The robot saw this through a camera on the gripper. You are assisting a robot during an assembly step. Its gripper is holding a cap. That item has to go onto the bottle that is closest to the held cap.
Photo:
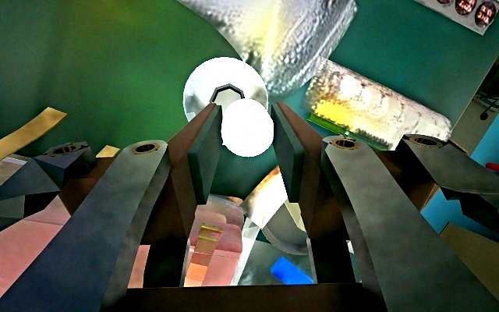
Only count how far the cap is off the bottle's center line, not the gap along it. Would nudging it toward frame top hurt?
No
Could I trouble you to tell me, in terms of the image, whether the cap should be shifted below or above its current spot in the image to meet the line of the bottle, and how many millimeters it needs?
Above, 12 mm
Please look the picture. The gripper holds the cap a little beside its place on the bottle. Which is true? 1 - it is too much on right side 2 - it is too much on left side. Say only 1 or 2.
1
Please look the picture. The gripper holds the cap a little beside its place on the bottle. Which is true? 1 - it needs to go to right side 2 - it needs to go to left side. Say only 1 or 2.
2
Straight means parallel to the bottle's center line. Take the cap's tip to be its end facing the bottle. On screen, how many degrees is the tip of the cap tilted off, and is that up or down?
11.5°, up
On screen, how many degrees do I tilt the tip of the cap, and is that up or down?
11.5°, down
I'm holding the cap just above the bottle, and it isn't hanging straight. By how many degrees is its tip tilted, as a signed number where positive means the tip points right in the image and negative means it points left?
4.0°
